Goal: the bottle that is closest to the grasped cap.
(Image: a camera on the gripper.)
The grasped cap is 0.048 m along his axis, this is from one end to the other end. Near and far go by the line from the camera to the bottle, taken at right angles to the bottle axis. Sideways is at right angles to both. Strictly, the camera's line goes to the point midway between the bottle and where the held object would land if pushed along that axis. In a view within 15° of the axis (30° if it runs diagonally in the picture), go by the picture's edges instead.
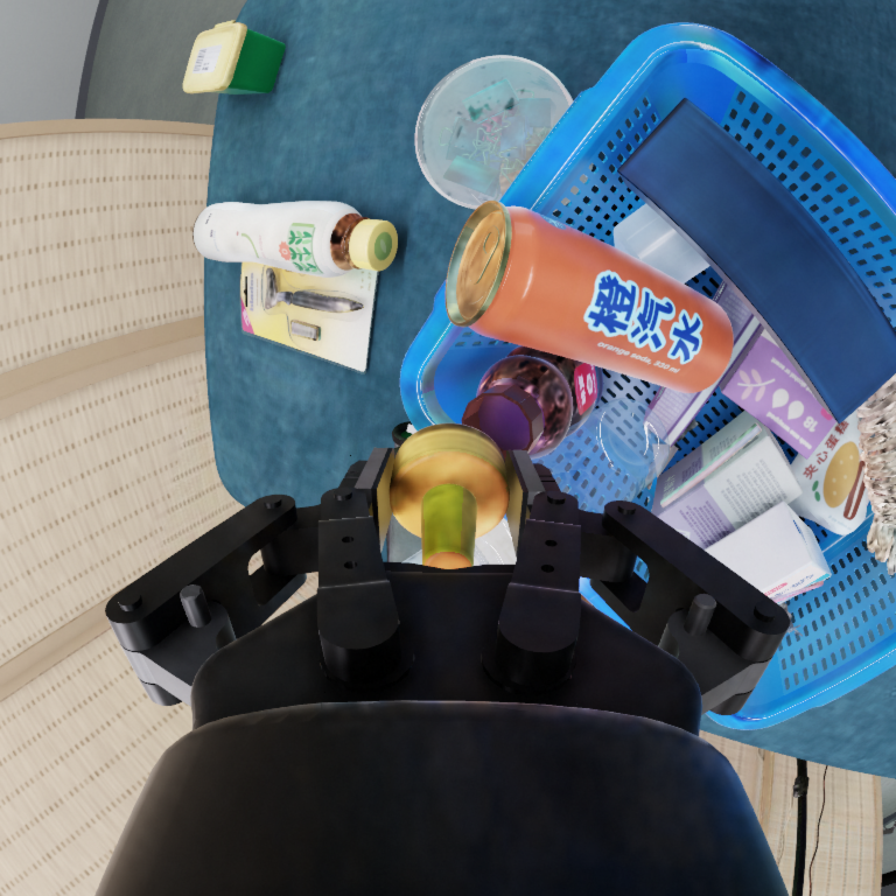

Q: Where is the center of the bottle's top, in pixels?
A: (495, 430)

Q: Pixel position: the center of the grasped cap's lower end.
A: (449, 469)

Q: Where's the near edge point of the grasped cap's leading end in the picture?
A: (486, 432)

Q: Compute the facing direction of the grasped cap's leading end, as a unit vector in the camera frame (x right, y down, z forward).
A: [0.01, -0.55, 0.83]

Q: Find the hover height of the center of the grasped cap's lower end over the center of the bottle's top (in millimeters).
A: 43

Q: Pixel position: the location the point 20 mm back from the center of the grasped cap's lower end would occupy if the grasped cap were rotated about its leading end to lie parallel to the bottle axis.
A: (421, 492)

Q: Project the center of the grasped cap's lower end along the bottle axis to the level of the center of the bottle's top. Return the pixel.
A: (495, 430)

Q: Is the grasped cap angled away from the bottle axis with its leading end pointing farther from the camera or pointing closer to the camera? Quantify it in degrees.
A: 12° farther

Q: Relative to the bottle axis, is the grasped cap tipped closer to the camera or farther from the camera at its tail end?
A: Closer

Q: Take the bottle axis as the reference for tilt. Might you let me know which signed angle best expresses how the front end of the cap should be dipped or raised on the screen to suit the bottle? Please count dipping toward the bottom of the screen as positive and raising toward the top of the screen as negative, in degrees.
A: +27°

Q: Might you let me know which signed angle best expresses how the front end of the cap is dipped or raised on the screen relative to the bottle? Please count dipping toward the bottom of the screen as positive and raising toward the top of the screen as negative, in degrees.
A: -27°
